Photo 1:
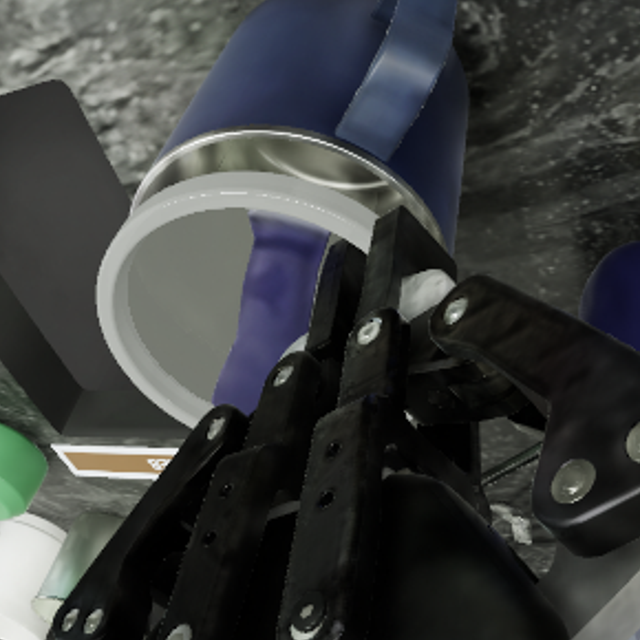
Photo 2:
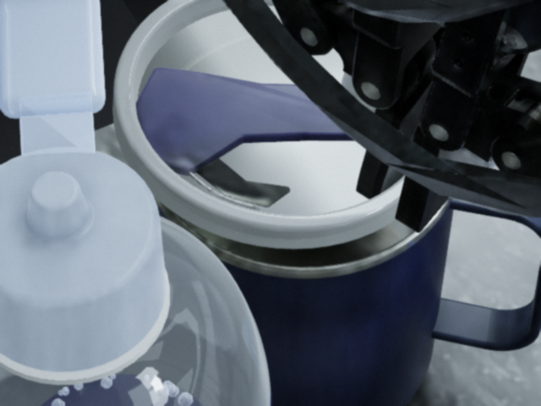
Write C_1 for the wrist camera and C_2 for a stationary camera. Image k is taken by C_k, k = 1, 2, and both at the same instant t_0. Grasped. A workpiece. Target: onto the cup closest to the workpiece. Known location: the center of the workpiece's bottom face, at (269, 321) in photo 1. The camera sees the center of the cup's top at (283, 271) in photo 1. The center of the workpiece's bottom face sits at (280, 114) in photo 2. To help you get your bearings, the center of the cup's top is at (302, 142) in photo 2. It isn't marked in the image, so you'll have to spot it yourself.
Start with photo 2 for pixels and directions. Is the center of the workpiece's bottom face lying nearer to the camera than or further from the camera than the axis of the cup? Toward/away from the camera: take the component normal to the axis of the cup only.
Nearer

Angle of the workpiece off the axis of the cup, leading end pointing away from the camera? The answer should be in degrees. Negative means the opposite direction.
0

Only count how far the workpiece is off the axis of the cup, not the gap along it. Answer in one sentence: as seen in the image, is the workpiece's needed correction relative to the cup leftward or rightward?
Its needed correction is rightward.

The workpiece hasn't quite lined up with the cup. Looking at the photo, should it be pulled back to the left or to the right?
It should be pulled back to the right.

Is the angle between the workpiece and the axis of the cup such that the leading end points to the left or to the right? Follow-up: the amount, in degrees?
5° left

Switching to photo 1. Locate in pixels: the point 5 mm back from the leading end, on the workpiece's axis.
(265, 334)

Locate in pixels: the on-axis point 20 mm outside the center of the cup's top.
(264, 326)

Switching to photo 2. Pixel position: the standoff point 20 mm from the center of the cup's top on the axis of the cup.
(304, 94)

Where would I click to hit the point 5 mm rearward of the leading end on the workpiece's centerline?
(282, 102)

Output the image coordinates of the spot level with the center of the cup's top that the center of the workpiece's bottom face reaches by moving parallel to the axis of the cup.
(279, 143)

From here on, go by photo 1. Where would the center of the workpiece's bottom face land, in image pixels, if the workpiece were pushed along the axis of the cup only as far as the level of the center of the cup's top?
(280, 288)
